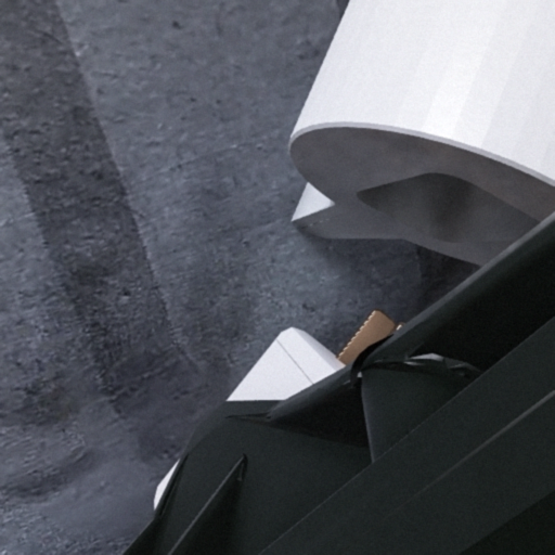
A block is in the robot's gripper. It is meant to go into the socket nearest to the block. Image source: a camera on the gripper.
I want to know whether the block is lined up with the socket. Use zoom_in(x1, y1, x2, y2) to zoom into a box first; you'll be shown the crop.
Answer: zoom_in(235, 60, 555, 380)
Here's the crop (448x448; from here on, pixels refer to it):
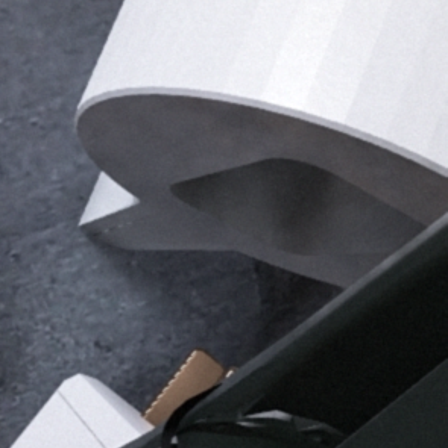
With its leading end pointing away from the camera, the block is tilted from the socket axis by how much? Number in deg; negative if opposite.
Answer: -1
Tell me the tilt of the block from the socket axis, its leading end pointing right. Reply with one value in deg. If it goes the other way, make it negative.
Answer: 16
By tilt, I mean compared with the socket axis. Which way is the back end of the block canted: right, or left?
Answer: It's canted left.
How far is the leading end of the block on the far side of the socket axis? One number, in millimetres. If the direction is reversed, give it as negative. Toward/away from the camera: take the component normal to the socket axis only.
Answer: -5.7
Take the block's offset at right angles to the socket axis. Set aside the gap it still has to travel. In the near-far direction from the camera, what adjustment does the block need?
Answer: Move it farther from the camera.
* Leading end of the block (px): (229, 366)
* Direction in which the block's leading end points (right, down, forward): [0.63, -0.78, 0.01]
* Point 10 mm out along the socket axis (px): (267, 273)
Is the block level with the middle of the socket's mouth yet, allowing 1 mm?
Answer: No
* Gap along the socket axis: 26.0 mm
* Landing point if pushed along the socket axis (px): (295, 203)
